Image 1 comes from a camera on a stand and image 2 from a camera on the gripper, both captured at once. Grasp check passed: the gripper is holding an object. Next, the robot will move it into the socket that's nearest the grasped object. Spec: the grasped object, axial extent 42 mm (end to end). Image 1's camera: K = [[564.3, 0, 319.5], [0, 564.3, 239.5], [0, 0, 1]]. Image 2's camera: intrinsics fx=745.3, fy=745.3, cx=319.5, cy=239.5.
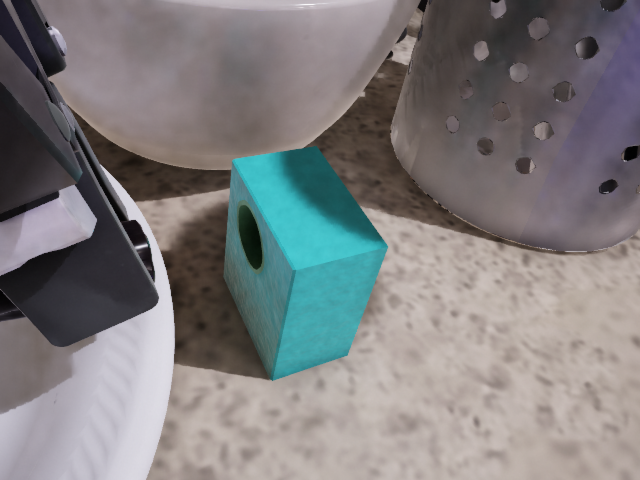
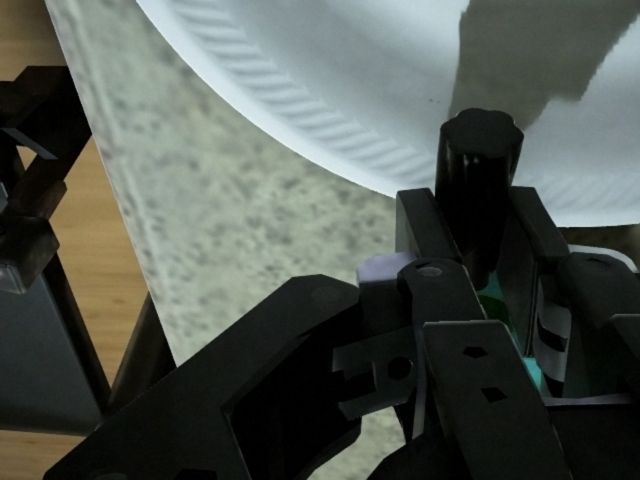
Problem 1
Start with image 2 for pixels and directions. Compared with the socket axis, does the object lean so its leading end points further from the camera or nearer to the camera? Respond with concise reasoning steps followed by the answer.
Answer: If it were straight, the object would be seen about 45° from end-on
It's seen about 43° from end-on
Its rear end leans 45 - 43 = 2° nearer to the camera, so its leading end points further from the camera
Final answer: further
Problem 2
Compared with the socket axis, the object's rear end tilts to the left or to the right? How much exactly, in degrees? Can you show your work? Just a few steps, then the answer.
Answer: Leading end at [459, 271]
30 mm back along its center line: [471, 174]
If it were straight, that would be at [468, 170]
The difference has a component of 4.3 px to the right
At about 4.87 px/mm, that's 4.3 / 4.87 = 0.9 mm
Its rear end leans asin(0.9 / 30) = 2° that way, so its leading end points to the left
Final answer: 2° right
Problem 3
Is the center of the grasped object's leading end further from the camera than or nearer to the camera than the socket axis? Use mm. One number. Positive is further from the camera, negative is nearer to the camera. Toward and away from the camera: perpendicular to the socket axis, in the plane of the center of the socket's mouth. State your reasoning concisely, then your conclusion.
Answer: Image 2: leading end at [459, 271], socket at [483, 317]
Image 1: leading end at [147, 256], socket at [249, 237]
Let g be the gap along the axis, d the offset away from image 2's camera, and s the offset to the right in image 2
s ≈ -7.2 mm
In image 2 it looks 10.0 mm out along the axis: 0.67 g + 0.74 d + 0.02 s = 10.0
In image 1 it looks 22.5 mm out along the axis: 0.95 g + 0.25 d + 0.17 s = 22.5
Solving: g = 28.0 mm, d = -11.7 mm
Final answer: -11.7
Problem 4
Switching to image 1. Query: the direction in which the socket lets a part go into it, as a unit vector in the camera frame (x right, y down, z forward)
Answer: [0.89, -0.21, 0.41]
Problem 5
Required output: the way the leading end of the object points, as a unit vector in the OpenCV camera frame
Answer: [0.89, -0.16, 0.43]
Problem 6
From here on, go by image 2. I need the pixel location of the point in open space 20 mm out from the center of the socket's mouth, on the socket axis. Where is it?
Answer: [490, 265]
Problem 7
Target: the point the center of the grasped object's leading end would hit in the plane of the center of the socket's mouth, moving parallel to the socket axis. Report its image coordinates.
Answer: [452, 346]
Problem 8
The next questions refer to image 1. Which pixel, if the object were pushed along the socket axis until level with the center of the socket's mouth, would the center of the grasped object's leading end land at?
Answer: [265, 230]
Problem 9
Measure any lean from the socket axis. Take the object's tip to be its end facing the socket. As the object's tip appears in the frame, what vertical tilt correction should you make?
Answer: Tip tilted up
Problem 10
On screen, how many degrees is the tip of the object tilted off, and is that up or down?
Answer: 3°, down
